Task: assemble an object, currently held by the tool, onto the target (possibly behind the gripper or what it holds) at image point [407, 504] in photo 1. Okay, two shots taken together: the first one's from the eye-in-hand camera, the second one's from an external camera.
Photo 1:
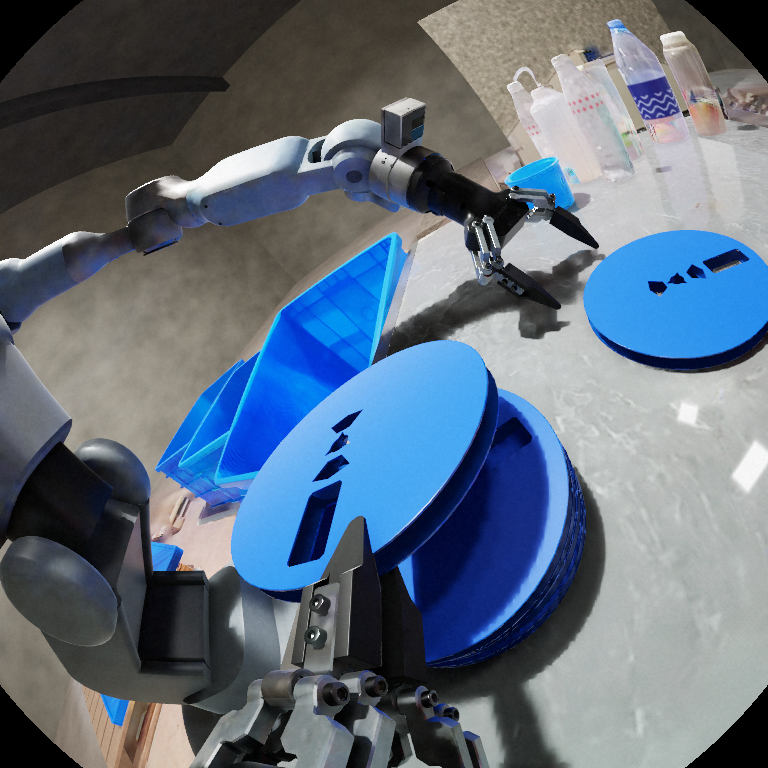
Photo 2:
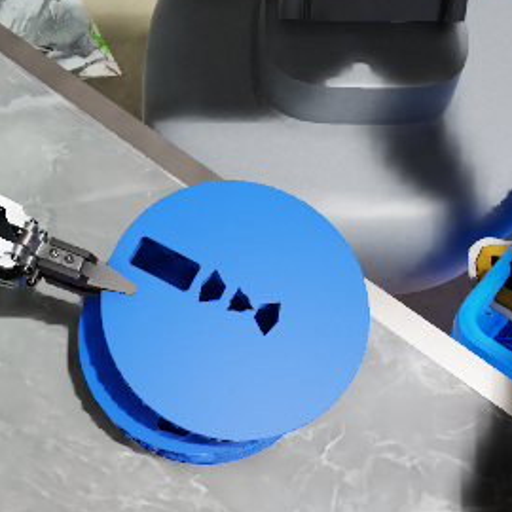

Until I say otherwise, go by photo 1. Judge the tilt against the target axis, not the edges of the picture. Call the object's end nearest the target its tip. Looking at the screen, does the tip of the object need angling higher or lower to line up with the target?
Higher
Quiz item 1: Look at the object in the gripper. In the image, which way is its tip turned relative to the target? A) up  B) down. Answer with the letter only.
B
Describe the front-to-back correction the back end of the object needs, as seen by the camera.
Leaning toward the camera
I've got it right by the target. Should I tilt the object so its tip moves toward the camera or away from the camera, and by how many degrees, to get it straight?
Tip away from the camera, 7°
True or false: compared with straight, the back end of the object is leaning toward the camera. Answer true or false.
false
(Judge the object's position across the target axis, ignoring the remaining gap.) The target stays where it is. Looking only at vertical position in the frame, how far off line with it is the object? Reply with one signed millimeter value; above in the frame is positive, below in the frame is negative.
+1.1 mm
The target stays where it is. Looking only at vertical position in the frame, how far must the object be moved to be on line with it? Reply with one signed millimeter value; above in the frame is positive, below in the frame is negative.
-1.1 mm
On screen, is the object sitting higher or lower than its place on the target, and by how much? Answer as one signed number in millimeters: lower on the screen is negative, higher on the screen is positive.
+1.1 mm
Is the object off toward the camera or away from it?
away
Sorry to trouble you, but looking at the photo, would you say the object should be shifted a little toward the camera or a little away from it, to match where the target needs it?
toward
